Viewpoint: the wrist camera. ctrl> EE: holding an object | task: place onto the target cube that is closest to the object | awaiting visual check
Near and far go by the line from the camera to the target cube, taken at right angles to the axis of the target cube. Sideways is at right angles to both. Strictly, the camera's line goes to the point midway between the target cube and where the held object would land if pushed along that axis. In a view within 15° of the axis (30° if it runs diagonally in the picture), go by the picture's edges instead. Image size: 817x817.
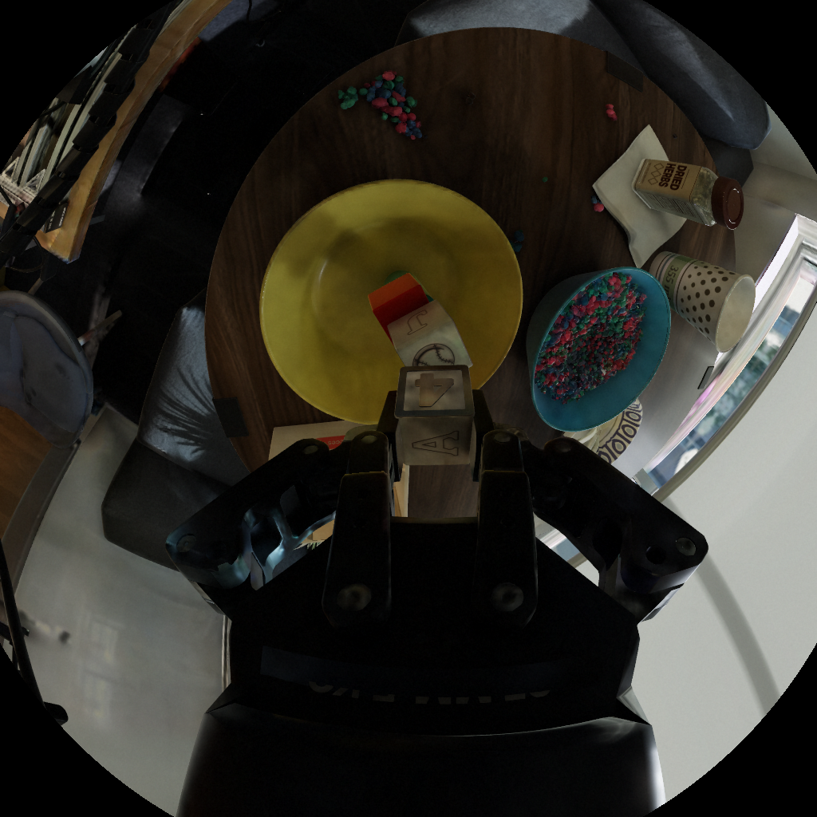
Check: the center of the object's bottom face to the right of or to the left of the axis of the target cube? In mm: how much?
7.3 mm left
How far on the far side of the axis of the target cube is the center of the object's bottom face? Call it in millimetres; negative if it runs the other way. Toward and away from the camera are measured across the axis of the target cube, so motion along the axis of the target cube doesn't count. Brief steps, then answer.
Leading end at (435, 391), target cube at (436, 358)
Gap along the axis ≈ 15.5 mm
Pushed straight on, it lands at (427, 373)
Its miss has a component of 10.0 px further from the camera
Scale that way ≈ 1.7 px/mm
Offset = 10.0 / 1.7 = 5.9 mm
Answer: 5.9
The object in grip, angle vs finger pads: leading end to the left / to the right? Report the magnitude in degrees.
0 degrees
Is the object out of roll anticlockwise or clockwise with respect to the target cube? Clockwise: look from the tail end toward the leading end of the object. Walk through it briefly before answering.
Across its leading end, its midline runs from (403, 392) to (467, 390)
Matched to the target cube, that would run from (406, 400) to (465, 381)
So it's rolled about 21° clockwise
Answer: Clockwise
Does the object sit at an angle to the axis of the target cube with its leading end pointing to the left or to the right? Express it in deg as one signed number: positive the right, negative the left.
15
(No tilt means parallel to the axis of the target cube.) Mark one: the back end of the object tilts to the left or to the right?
left
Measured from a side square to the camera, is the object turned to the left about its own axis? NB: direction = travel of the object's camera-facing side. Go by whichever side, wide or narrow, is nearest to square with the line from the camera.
Yes
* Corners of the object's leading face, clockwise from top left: (400, 366), (468, 363), (466, 414), (407, 416)
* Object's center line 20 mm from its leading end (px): (435, 423)
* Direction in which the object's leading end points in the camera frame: [0.06, -0.69, 0.72]
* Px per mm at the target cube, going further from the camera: 1.7
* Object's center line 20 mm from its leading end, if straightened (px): (447, 419)
